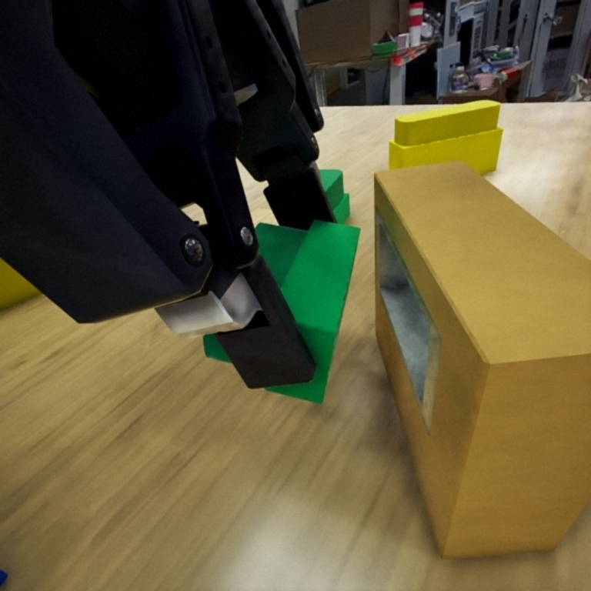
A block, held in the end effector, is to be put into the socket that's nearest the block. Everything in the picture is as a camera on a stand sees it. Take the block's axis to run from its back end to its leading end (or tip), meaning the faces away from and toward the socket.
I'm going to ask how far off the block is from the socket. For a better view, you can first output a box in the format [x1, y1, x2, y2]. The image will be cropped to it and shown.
[190, 160, 540, 510]
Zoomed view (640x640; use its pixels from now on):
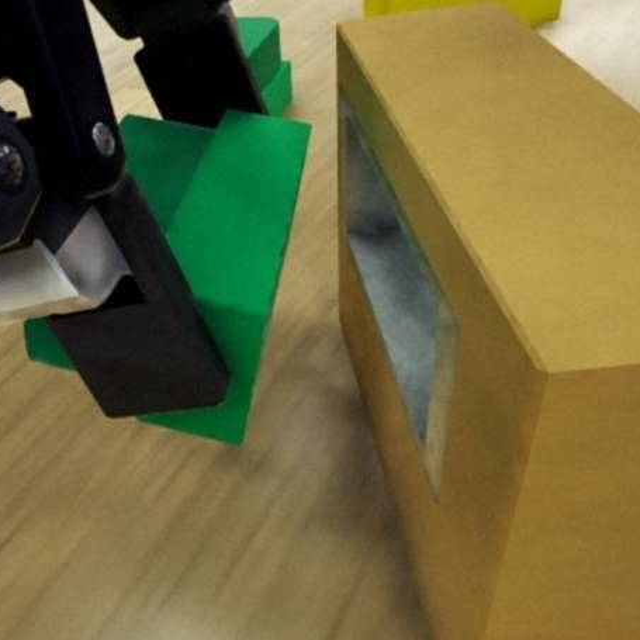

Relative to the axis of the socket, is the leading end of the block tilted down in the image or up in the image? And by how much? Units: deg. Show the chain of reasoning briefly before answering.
Leading end at [281, 266]
20 mm back along its center line: [180, 245]
If it were straight, that would be at [177, 278]
The difference has a component of 33.2 px up in the image
At about 5.13 px/mm, that's 33.2 / 5.13 = 6.5 mm
Its back end leans asin(6.5 / 20) = 19° that way, so its leading end points down in the image
Answer: Down, 19 degrees

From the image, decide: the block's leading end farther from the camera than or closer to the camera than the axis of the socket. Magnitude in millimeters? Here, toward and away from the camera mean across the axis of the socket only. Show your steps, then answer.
Leading end at [281, 266], socket at [380, 261]
Gap along the axis ≈ 19.1 mm
Pushed straight in, it lands at [381, 255]
Its miss has a component of 1.5 px closer to the camera
Scale that way ≈ 1.1 px/mm
Offset = 1.5 / 1.1 = 1.4 mm
Answer: Closer, 1.4 mm

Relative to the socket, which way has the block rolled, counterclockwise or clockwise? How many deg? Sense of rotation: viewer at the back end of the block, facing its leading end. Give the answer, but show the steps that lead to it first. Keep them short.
Across its leading end, its midline runs from [269, 326] to [294, 198]
Matched to the socket, that would run from [269, 325] to [294, 198]
So it's rolled about 0°
Answer: 0 degrees

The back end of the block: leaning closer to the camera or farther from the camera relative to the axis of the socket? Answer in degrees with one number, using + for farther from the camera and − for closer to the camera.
4

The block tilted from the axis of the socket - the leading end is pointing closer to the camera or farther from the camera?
Closer

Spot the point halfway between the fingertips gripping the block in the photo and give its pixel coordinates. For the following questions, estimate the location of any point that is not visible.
[223, 284]

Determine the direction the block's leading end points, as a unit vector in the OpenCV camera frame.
[0.97, 0.20, -0.15]

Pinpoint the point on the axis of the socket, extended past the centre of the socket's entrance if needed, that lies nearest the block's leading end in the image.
[281, 273]

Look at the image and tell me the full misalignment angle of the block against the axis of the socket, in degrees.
19 degrees
